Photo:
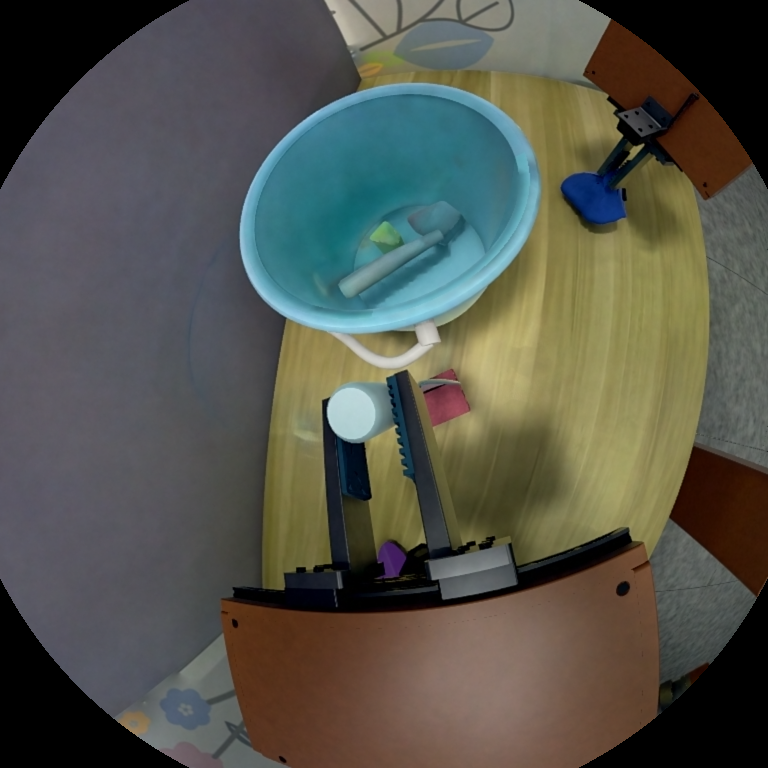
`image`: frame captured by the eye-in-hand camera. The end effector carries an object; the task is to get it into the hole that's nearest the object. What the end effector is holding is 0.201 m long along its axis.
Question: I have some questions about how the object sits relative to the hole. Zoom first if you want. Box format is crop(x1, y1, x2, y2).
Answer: crop(390, 350, 490, 450)
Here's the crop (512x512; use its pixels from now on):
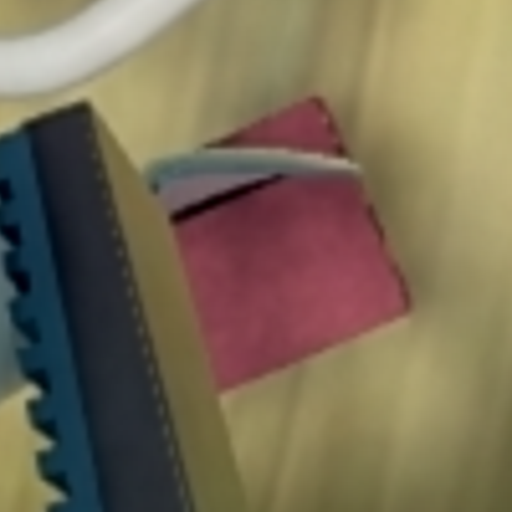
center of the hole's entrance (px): [184, 203]
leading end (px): [186, 202]
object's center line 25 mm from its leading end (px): [166, 204]
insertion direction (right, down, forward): [0.29, -0.03, 0.96]
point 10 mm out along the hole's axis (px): [177, 205]
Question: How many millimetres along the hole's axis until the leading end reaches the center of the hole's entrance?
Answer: Hard to tell when looking along the axis: about 0 to 23 mm. A look from the side would help.
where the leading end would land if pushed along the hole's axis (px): [192, 199]
